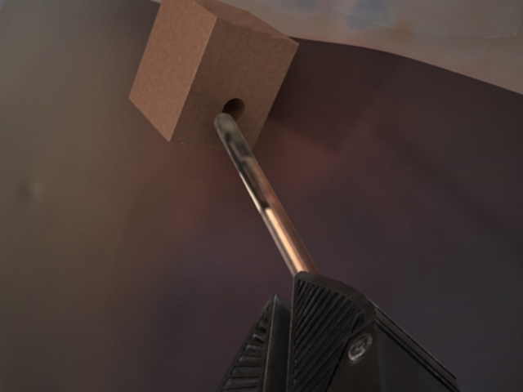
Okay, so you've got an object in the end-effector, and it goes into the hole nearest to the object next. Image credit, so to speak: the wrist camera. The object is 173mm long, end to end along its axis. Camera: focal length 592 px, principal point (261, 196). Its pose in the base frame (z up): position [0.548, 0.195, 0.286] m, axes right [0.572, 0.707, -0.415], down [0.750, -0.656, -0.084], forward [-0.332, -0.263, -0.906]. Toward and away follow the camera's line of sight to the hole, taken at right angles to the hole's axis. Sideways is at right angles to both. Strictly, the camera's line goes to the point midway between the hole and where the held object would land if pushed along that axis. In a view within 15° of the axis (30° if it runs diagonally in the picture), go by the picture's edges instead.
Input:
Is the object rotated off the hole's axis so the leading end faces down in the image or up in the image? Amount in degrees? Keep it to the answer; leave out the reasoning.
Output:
13° up
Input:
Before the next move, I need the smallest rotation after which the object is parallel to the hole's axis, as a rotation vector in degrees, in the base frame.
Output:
[-5, 1, 12]
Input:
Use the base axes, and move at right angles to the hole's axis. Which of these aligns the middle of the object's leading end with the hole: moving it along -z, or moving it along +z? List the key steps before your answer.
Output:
Move down in the image ≈ -5.6 mm, along [0.16, -0.98, 0.15]
Move farther from the camera ≈ 10.1 mm, along [0.35, -0.09, -0.93]
z: -5.6 × 0.15 + 10.1 × -0.93 = -10.2 mm
Answer: -z
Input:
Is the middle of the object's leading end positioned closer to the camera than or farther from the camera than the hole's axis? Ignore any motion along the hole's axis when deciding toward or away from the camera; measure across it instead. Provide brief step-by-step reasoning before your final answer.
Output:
Leading end at (221, 118), hole at (233, 110)
Gap along the axis ≈ 9.3 mm
Pushed straight in, it lands at (210, 107)
Its miss has a component of 19.1 px closer to the camera
Scale that way ≈ 1.89 px/mm
Offset = 19.1 / 1.89 = 10.1 mm
Answer: closer
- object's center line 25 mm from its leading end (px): (243, 159)
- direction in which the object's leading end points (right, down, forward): [-0.37, -0.69, 0.62]
